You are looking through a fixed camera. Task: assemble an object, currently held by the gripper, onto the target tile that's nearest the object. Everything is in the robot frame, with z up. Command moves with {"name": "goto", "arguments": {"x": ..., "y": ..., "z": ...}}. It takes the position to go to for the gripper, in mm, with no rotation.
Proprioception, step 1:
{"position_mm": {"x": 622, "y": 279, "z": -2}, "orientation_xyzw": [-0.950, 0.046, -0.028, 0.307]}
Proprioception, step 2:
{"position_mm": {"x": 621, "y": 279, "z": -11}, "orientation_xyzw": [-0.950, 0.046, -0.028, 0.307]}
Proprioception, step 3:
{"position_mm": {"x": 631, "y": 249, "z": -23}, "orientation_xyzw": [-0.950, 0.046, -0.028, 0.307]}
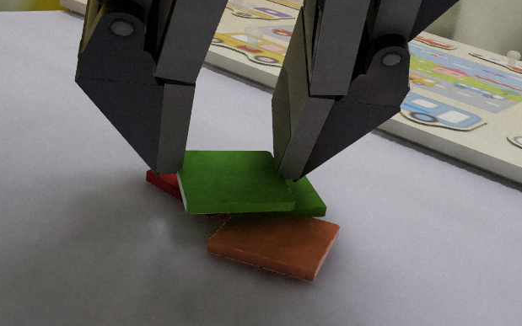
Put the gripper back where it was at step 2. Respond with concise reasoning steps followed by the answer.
Now at {"x": 631, "y": 249, "z": -23}
Move by {"x": -10, "y": 30, "z": 12}
x: 631 - 10 = 621
y: 249 + 30 = 279
z: -23 + 12 = -11
Answer: {"name": "goto", "arguments": {"x": 621, "y": 279, "z": -11}}
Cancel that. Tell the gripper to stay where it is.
{"name": "goto", "arguments": {"x": 631, "y": 249, "z": -23}}
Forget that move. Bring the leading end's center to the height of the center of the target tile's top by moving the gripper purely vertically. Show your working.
Now at {"x": 631, "y": 249, "z": -23}
Move by {"x": 0, "y": 0, "z": -3}
x: 631 + 0 = 631
y: 249 + 0 = 249
z: -23 - 3 = -26
Answer: {"name": "goto", "arguments": {"x": 631, "y": 249, "z": -26}}
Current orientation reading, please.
[-0.950, 0.046, -0.028, 0.307]
